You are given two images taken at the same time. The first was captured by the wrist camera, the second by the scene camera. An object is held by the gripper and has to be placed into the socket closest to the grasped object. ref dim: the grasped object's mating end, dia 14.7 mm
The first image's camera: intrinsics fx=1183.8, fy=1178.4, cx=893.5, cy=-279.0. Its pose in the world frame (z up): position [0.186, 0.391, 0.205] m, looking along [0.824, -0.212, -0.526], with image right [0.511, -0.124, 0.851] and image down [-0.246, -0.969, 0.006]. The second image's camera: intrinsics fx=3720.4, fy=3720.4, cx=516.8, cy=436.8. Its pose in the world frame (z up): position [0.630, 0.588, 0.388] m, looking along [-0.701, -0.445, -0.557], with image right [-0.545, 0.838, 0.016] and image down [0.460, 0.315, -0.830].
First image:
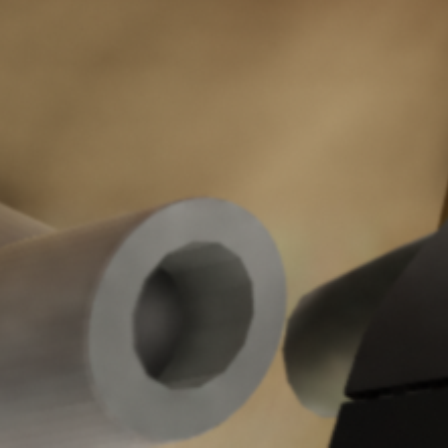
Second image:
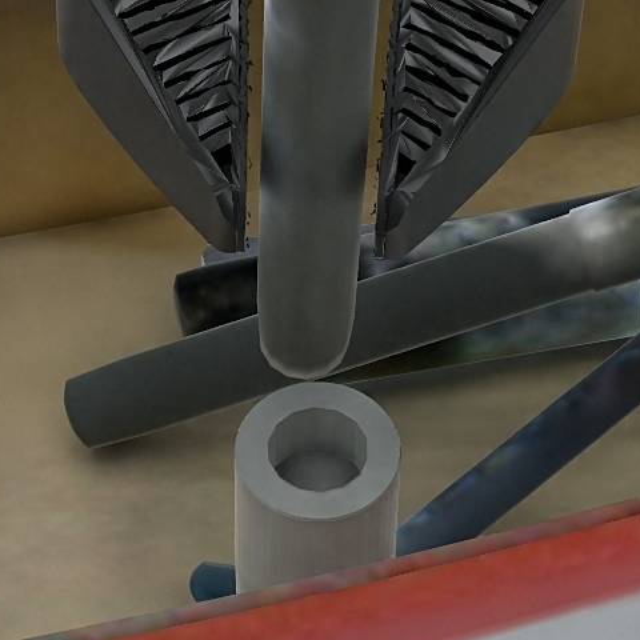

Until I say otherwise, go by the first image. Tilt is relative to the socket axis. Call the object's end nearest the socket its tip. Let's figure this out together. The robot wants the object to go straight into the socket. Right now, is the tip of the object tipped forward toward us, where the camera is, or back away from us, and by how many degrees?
Forward toward us, 3.5 degrees.
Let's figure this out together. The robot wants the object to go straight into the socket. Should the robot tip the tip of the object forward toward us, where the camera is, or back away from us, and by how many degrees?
Back away from us, 3.5 degrees.
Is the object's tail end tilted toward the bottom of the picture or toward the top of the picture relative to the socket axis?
up
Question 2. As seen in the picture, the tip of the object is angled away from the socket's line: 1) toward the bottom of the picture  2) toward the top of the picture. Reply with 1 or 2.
1
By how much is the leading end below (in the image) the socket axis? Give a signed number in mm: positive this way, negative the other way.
6.8
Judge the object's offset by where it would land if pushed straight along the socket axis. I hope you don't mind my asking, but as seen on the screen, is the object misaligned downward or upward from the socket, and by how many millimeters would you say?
Downward, 6.8 mm
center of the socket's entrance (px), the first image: (195, 313)
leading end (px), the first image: (320, 353)
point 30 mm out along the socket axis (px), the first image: (396, 270)
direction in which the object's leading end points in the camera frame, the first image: [-0.89, 0.42, 0.18]
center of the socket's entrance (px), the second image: (318, 449)
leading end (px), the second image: (303, 343)
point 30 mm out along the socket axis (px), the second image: (321, 338)
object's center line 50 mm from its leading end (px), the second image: (311, 188)
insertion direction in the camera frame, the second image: [-0.06, 0.55, 0.83]
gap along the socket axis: 19.6 mm
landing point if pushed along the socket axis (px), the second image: (302, 415)
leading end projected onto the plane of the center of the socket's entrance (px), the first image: (190, 378)
